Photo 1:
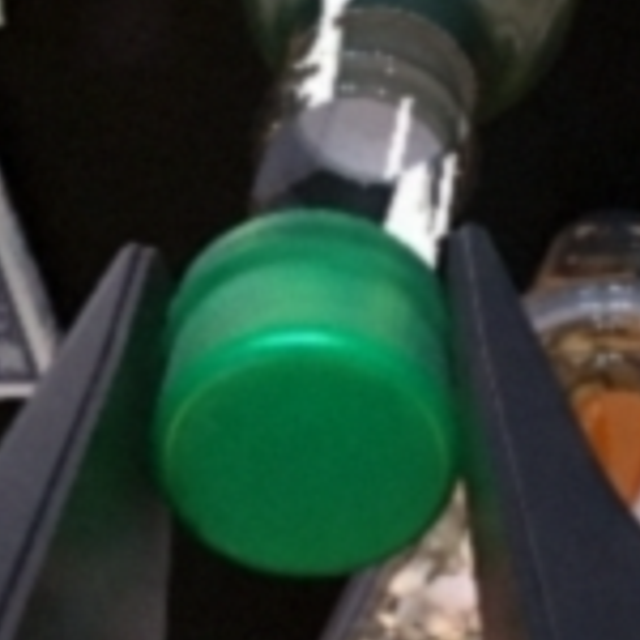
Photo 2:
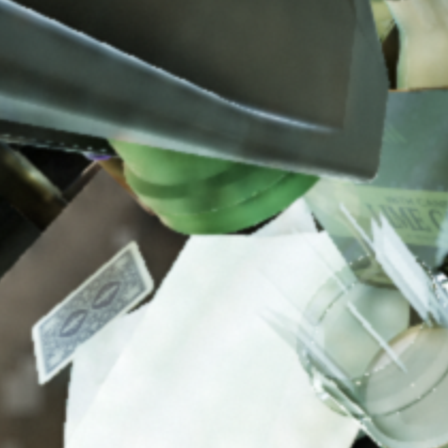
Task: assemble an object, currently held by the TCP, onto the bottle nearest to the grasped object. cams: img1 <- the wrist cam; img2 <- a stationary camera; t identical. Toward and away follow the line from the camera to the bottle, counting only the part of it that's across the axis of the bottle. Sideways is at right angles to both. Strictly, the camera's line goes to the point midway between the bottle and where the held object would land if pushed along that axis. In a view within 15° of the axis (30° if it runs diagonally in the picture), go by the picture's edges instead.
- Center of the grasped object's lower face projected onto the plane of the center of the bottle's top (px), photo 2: (324, 248)
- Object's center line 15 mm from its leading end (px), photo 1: (306, 432)
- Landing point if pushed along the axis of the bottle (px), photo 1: (338, 227)
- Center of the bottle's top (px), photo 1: (340, 247)
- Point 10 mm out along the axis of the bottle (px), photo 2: (275, 215)
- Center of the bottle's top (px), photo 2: (317, 262)

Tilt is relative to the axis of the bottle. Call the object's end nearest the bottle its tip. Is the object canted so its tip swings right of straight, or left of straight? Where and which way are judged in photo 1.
Left

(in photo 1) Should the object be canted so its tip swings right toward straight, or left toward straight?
Right
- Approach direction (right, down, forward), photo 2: [0.54, 0.62, 0.58]
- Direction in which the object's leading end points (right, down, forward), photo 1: [0.07, -0.56, 0.83]
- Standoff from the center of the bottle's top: 17.8 mm
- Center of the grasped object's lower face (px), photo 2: (248, 159)
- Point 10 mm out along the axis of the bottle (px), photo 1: (326, 304)
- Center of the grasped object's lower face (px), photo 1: (311, 333)

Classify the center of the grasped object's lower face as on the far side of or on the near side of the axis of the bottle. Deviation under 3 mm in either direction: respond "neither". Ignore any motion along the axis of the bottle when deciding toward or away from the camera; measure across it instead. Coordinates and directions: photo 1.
neither

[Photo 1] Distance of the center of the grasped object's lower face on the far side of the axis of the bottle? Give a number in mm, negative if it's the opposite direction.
-2.2

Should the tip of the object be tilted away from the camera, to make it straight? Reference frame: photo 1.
No

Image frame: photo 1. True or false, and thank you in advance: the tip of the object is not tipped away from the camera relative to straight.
False

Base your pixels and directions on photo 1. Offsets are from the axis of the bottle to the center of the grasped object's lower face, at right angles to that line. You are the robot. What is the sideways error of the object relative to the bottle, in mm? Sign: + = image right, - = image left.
-0.7 mm

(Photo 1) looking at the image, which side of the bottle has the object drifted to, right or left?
left
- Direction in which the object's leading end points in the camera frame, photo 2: [0.40, 0.67, 0.63]
